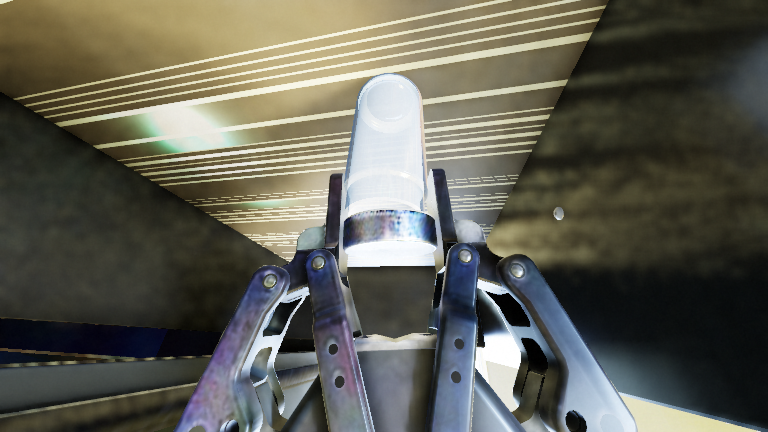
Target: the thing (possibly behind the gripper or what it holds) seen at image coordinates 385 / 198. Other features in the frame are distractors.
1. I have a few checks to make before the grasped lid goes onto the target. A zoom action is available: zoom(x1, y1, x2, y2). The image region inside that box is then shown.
zoom(290, 130, 460, 300)
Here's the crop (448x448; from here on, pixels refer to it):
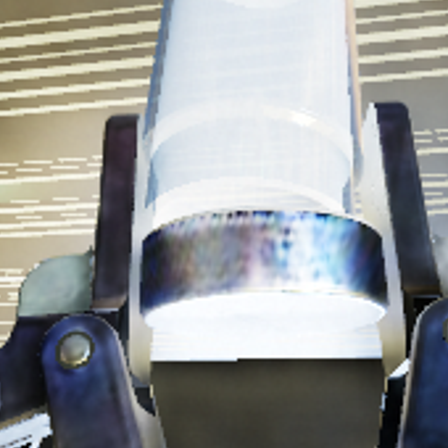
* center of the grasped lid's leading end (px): (261, 247)
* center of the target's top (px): (250, 181)
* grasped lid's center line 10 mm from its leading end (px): (263, 300)
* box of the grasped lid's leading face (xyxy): [140, 204, 381, 277]
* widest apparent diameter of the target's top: 220 px
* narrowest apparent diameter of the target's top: 121 px
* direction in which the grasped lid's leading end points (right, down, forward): [-0.03, -0.94, 0.33]
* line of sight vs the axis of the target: 57 deg
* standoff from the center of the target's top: 12.7 mm
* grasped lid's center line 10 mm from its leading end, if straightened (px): (259, 297)
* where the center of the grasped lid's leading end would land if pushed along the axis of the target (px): (263, 189)
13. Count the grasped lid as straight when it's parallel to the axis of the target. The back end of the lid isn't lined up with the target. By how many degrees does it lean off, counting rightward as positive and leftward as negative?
+4°
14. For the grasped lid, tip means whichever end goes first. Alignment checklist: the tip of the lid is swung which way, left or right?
left
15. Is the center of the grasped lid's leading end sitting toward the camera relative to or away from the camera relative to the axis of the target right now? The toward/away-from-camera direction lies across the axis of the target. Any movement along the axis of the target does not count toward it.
away
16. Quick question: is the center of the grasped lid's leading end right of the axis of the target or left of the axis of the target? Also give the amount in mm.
right, 2.5 mm
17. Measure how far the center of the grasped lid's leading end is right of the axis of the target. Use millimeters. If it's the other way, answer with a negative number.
2.5
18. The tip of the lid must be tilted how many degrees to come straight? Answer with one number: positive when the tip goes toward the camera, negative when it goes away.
-10°
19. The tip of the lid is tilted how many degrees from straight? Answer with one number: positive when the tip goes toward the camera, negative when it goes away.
+10°
